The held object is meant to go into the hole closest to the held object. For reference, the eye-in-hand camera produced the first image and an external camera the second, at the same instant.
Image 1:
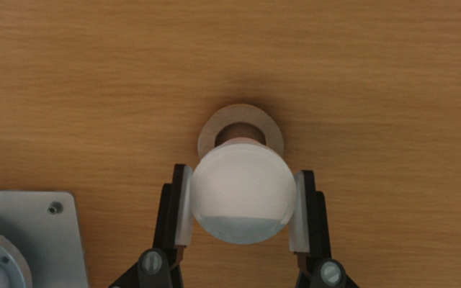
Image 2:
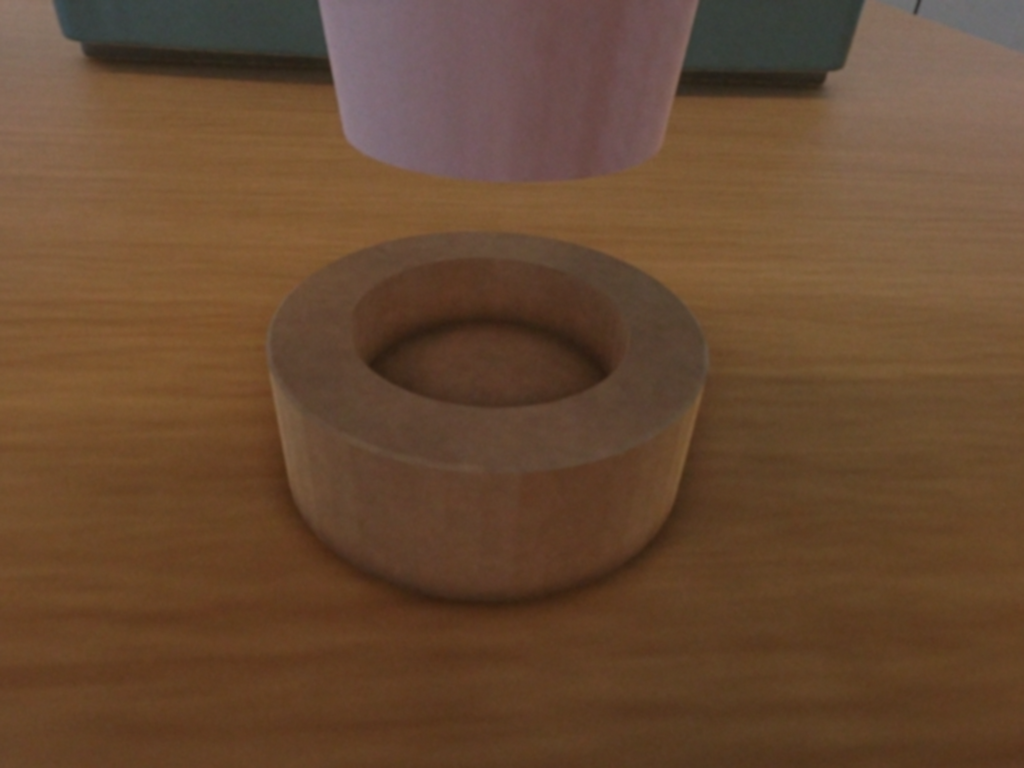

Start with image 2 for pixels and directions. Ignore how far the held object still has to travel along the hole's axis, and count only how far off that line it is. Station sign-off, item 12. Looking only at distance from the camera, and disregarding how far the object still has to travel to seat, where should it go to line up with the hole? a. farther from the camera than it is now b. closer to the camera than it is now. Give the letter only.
a

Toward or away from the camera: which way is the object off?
Toward the camera

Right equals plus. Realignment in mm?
-0.8 mm
